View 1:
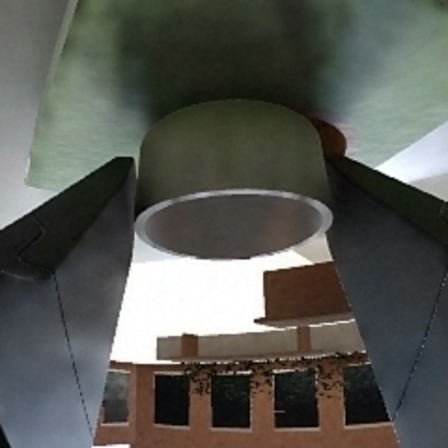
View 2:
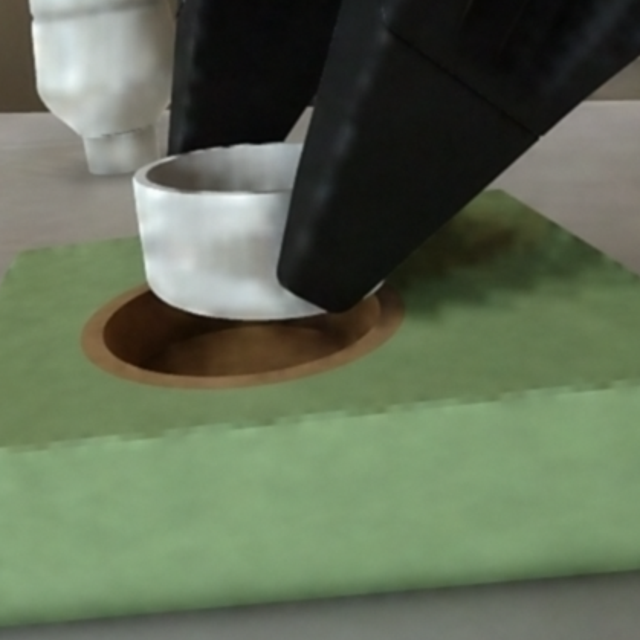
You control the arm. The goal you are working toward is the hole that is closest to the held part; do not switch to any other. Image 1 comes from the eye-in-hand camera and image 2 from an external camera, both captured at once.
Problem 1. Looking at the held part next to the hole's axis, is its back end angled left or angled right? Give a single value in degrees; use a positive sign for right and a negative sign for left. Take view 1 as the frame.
1
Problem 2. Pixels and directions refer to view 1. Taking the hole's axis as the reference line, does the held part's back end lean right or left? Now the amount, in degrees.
1° right
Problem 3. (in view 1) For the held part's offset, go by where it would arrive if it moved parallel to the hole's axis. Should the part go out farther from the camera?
Yes
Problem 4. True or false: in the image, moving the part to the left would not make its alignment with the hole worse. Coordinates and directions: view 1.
False
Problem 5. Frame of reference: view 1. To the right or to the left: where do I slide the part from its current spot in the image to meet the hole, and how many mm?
To the right, 6 mm
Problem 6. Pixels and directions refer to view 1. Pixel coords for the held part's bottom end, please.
(230, 145)
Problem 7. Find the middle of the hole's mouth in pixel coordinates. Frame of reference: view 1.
(257, 157)
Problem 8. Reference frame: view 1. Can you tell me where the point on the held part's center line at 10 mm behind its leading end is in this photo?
(232, 188)
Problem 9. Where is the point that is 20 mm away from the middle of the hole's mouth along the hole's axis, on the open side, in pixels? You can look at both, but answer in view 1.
(261, 242)
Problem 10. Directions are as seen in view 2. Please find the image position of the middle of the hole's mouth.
(237, 314)
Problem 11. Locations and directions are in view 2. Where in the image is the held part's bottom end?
(265, 280)
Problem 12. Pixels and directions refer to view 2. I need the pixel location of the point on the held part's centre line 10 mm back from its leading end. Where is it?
(262, 222)
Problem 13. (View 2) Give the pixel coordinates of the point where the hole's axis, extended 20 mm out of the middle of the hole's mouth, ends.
(221, 188)
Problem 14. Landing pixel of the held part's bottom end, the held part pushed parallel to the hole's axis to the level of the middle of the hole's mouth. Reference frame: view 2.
(266, 287)
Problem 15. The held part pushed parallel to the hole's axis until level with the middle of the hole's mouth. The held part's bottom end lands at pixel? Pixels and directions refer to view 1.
(230, 141)
